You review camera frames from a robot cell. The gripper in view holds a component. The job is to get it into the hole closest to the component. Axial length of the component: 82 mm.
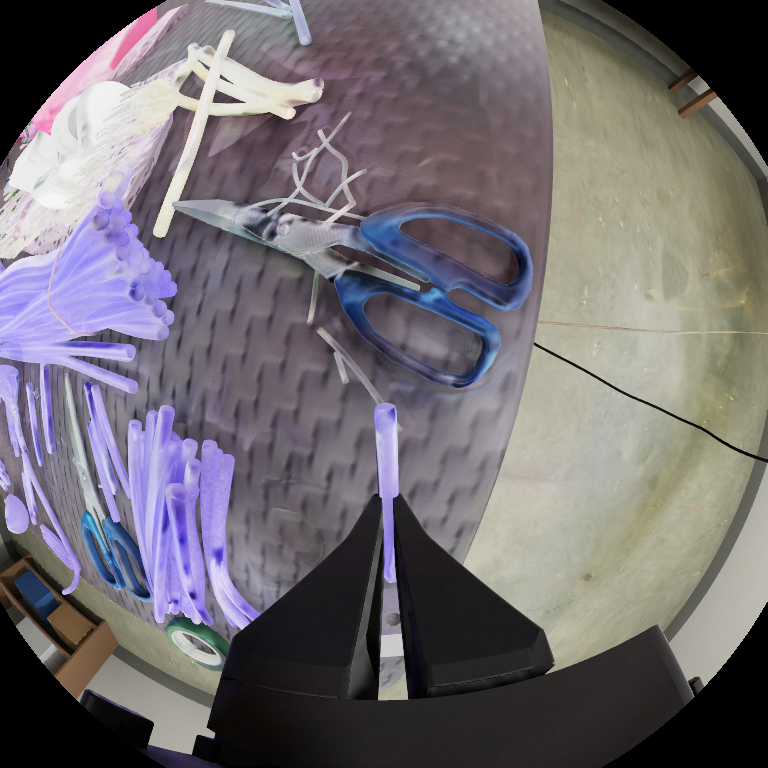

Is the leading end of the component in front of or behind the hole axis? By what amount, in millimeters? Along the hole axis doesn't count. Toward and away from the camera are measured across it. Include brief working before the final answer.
Leading end at [392, 578], hole at [393, 619]
Gap along the axis ≈ 30.2 mm
Pushed straight in, it lands at [392, 608]
Its miss has a component of 10.6 px away from the viewer
Scale that way ≈ 1.64 px/mm
Offset = 10.6 / 1.64 = 6.5 mm
Answer: 6.5 mm behind
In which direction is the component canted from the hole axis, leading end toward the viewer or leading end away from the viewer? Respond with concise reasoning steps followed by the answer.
If it were straight, the component would be seen about 33° from end-on
It's seen about 37° from end-on
Its rear end leans 37 - 33 = 4° away from the viewer, so its leading end points toward the viewer
Answer: toward
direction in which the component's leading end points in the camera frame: [0.04, 0.96, 0.28]
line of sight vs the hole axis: 25 degrees
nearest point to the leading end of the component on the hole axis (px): [393, 590]
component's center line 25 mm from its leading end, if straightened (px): [391, 544]
